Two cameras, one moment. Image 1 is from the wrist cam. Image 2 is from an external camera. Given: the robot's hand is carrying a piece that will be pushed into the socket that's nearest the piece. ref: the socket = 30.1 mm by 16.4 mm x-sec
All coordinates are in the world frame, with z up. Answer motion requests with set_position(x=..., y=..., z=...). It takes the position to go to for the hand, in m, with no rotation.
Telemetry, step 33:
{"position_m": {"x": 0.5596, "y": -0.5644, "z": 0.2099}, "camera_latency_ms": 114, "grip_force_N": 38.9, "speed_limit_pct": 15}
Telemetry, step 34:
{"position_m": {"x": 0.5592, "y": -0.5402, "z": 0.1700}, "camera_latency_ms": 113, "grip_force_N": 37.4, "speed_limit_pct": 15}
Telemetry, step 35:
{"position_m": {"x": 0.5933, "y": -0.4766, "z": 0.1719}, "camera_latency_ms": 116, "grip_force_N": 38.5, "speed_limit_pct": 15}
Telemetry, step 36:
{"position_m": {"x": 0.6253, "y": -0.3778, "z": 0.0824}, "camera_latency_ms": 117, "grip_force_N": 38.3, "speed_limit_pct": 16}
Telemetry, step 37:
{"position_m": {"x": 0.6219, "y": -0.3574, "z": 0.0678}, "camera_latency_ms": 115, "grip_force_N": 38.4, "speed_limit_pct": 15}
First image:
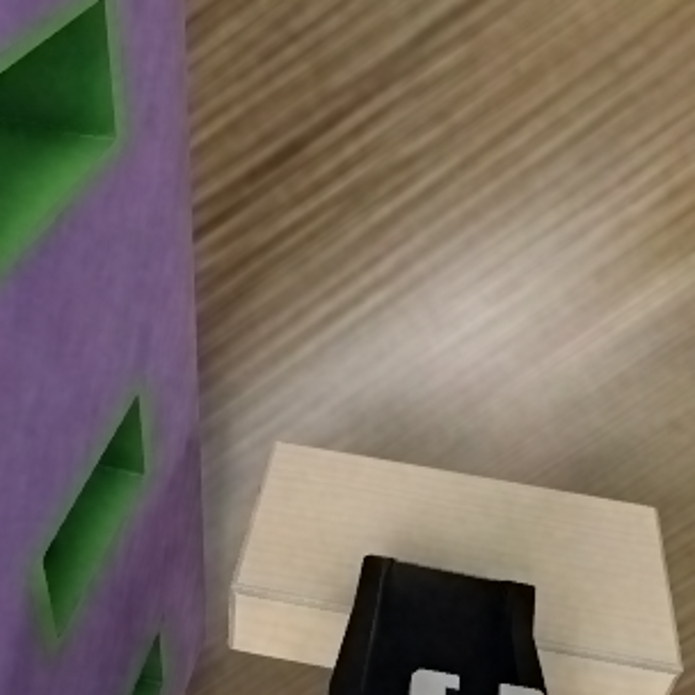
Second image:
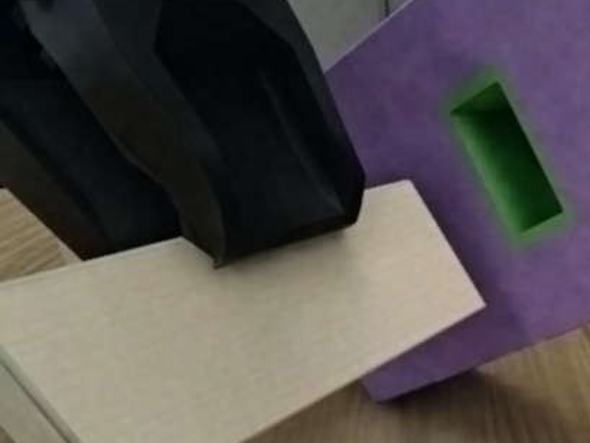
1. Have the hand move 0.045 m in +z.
set_position(x=0.6219, y=-0.3574, z=0.1128)
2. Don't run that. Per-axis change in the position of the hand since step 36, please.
{"x": -0.0034, "y": 0.0204, "z": -0.0146}
